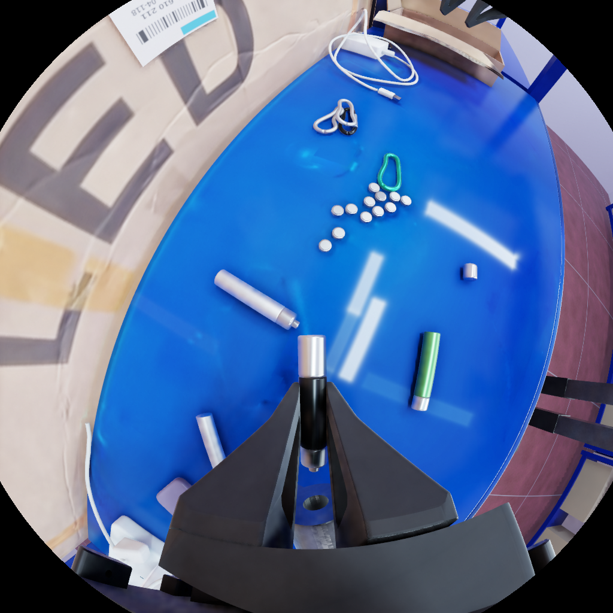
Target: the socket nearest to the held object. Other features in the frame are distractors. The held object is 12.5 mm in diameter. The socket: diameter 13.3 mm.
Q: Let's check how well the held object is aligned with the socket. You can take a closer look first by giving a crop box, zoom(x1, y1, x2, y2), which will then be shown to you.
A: zoom(230, 370, 380, 520)
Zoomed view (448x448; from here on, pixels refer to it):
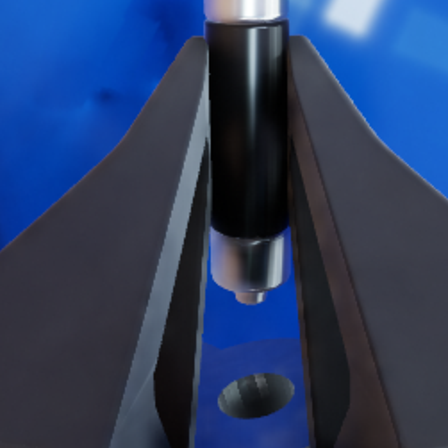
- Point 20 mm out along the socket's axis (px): (229, 308)
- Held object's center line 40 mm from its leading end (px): (247, 64)
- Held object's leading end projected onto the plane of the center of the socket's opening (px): (279, 396)
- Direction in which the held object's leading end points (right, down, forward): [0.02, 0.99, -0.14]
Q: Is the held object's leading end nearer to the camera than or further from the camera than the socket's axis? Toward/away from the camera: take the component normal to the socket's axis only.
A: Nearer
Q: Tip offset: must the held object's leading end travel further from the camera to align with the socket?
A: Yes
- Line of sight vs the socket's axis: 52°
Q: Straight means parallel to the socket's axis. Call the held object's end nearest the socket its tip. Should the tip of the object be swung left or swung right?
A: It should be swung right.
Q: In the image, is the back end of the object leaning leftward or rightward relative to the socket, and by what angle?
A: Rightward, 12°
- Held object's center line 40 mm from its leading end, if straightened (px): (192, 72)
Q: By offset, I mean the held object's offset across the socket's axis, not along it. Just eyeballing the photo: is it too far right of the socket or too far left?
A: It's too far right.
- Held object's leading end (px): (251, 298)
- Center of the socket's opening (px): (255, 395)
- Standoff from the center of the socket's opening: 22 mm
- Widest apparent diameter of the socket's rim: 78 px
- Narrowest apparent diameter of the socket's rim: 43 px
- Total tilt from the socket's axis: 12°
